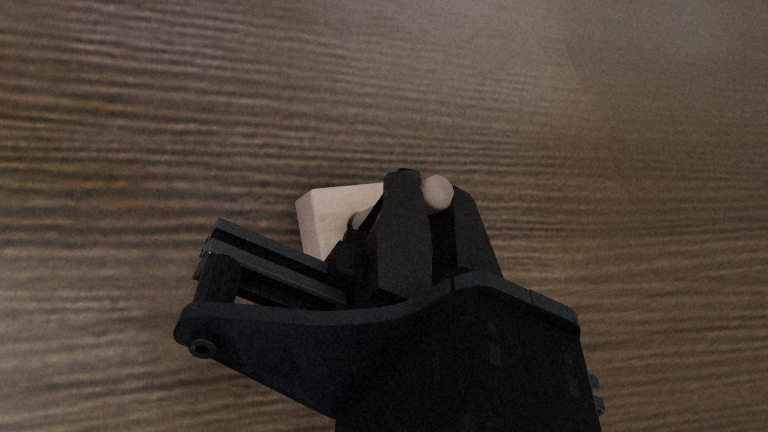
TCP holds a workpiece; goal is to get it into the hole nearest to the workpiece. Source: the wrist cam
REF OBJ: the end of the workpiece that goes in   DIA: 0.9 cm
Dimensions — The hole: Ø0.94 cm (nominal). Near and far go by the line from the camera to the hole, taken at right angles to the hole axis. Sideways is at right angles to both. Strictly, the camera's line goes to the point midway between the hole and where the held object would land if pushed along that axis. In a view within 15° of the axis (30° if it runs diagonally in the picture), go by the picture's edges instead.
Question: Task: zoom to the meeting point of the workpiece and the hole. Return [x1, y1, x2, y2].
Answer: [330, 180, 430, 280]
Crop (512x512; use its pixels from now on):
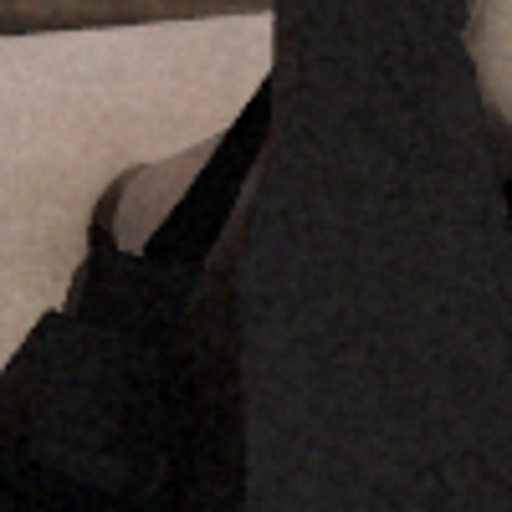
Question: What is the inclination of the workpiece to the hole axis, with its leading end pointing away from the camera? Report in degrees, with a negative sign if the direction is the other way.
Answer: 3
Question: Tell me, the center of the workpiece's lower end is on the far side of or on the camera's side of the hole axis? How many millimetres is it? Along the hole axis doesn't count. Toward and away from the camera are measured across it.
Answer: 0 mm
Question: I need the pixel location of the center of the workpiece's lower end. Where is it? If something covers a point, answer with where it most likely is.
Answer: (182, 232)
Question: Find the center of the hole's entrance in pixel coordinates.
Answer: (165, 242)
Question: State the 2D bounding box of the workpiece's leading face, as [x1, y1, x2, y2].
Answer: [113, 160, 249, 305]
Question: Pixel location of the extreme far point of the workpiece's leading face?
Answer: (242, 203)
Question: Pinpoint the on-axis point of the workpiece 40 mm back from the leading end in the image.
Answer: (470, 90)
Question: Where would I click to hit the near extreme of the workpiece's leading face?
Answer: (121, 261)
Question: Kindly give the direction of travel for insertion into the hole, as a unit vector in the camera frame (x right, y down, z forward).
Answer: [-0.44, 0.21, 0.87]
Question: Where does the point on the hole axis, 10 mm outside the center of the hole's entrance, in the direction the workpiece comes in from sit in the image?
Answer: (235, 208)
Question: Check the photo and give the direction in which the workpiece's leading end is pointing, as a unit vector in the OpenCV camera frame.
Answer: [-0.39, 0.19, 0.90]
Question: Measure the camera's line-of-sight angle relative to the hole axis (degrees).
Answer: 27°
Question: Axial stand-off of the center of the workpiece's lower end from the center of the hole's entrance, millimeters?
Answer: 3 mm
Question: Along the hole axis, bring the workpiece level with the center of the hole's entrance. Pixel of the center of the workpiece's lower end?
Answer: (160, 242)
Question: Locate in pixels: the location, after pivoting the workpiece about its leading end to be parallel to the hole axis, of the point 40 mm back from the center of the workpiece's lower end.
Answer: (505, 77)
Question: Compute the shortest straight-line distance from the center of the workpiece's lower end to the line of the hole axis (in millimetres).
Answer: 0 mm
